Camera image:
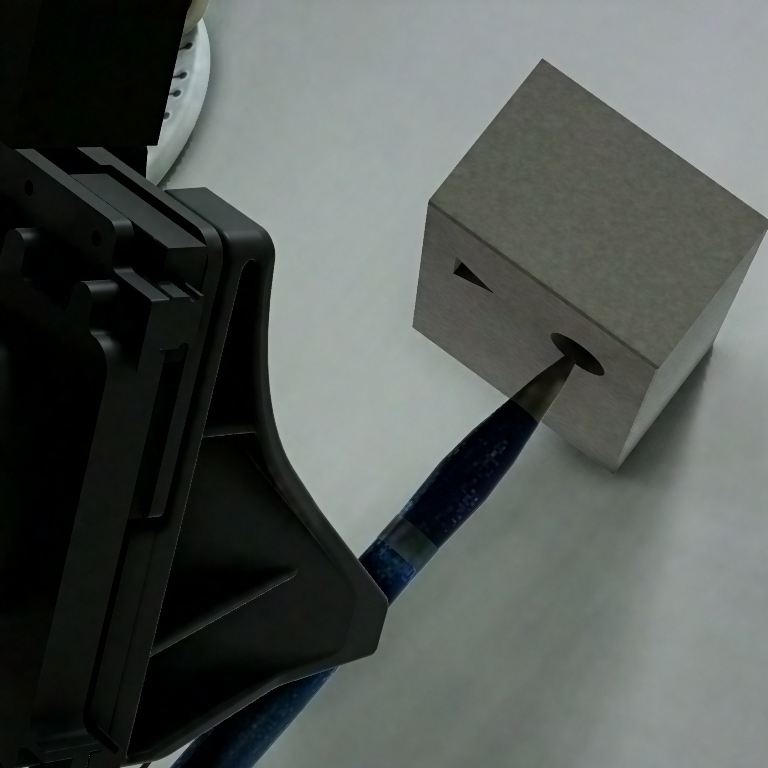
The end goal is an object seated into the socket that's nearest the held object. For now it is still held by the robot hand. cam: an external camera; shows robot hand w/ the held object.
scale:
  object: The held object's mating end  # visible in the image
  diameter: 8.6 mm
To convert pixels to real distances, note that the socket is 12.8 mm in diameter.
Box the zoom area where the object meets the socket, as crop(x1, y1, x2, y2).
crop(460, 310, 640, 490)
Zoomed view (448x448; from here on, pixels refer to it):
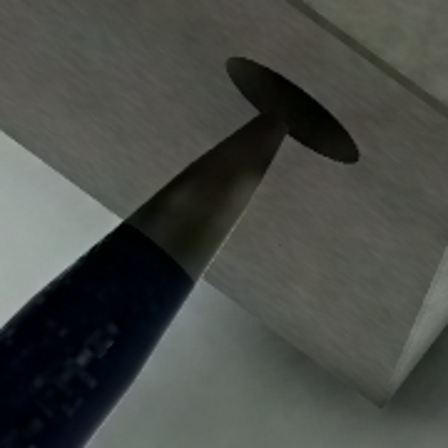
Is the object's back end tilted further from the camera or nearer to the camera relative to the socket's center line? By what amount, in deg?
further, 6°
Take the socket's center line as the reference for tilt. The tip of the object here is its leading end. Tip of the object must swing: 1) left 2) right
1
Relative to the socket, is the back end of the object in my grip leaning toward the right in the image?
No
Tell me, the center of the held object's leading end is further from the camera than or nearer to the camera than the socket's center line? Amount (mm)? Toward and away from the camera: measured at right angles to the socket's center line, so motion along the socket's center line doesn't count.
further, 4.0 mm
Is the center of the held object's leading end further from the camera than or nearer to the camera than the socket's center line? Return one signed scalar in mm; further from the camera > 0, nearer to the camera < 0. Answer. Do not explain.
4.0
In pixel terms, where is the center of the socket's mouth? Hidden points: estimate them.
(292, 110)
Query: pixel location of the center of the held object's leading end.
(277, 119)
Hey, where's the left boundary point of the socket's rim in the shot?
(226, 59)
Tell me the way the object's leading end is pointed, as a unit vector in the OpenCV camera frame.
[0.66, -0.74, 0.12]
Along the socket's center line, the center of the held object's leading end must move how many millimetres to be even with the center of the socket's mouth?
0.2 mm
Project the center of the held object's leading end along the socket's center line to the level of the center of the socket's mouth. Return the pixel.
(278, 117)
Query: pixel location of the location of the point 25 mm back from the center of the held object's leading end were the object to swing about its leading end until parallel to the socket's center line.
(86, 366)
